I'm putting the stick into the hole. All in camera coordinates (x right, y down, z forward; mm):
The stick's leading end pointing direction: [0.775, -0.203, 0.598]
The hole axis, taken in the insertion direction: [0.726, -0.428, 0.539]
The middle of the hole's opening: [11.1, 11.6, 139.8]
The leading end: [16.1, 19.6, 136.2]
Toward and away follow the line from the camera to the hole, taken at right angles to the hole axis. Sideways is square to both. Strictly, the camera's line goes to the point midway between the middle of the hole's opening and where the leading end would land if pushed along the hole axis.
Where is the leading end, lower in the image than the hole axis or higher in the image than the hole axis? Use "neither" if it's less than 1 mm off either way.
Lower
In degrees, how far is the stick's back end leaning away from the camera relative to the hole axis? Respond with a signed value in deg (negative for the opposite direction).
-7.4
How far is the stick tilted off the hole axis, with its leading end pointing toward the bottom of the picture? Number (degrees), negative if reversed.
+11.5
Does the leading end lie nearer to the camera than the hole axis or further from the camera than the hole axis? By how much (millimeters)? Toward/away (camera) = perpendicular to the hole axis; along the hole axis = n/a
1 mm nearer
